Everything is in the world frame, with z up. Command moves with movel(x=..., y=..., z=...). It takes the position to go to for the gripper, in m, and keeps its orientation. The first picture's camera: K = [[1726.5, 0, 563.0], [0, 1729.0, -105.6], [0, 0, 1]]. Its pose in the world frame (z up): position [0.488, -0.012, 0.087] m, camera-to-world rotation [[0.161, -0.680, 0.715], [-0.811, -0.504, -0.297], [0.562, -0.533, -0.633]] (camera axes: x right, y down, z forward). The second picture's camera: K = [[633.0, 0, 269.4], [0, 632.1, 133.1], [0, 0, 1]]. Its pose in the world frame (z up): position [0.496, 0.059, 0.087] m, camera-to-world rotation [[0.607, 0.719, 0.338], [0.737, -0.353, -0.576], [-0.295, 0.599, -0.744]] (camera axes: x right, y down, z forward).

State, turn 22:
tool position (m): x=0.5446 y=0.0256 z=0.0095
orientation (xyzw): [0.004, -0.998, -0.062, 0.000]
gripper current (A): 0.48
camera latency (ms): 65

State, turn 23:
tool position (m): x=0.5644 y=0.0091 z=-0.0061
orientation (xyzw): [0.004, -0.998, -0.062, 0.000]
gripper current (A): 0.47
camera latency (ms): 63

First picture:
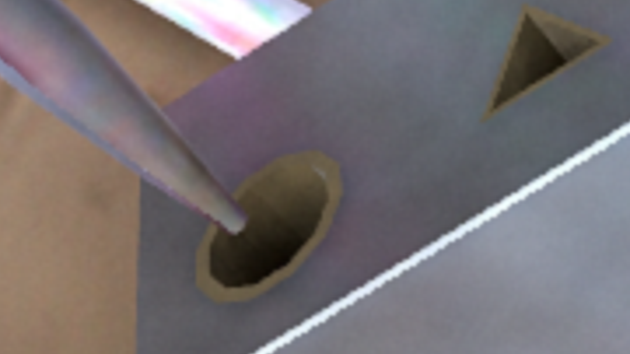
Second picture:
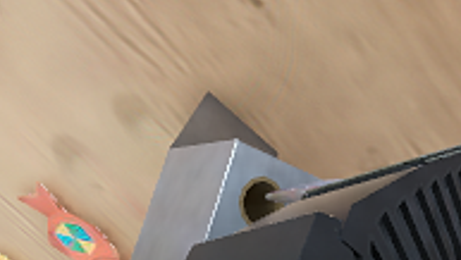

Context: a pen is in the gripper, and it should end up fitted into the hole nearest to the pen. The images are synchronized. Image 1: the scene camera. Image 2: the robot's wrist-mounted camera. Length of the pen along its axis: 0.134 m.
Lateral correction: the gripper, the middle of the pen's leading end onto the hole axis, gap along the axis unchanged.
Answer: movel(x=0.5643, y=0.0081, z=-0.0038)
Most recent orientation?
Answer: [0.004, -0.998, -0.062, 0.000]
